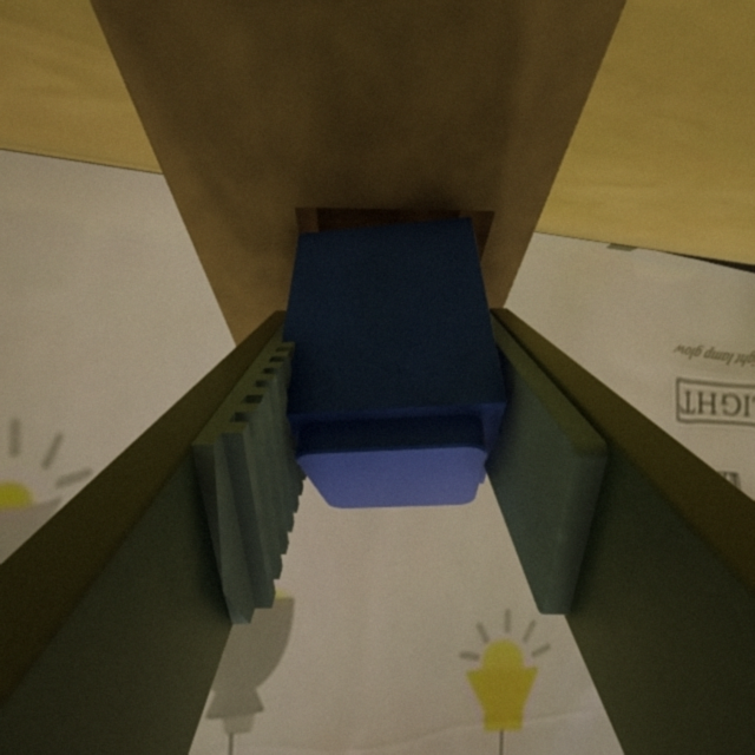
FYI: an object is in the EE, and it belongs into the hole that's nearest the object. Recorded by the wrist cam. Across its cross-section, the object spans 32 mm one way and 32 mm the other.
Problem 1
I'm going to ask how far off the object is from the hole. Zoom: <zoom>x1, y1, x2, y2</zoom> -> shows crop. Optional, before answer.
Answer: <zoom>170, 150, 600, 580</zoom>
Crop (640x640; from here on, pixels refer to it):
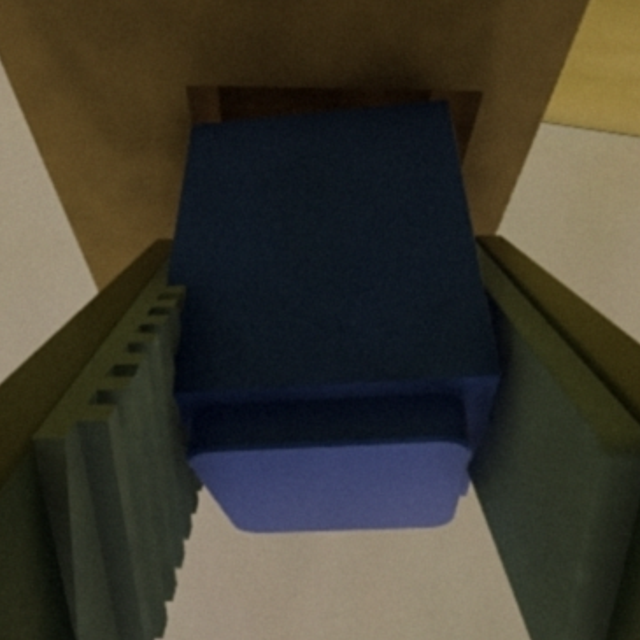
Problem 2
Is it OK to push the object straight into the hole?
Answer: No. Turn the object 8° clockwise, as seen from its tail end. Then push it straight in.
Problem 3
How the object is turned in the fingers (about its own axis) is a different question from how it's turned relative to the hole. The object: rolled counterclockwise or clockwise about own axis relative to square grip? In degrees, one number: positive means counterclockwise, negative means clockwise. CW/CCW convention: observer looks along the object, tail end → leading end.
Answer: 6
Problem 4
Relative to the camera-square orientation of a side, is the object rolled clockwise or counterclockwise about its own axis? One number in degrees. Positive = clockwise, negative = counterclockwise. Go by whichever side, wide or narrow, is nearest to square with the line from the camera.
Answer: -4
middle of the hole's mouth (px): (328, 198)
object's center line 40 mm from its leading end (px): (334, 466)
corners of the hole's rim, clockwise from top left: (185, 85), (484, 91), (429, 278), (215, 275)
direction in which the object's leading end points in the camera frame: [0.00, -0.84, 0.55]
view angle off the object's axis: 45°
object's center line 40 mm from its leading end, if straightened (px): (335, 466)
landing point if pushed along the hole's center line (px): (328, 201)
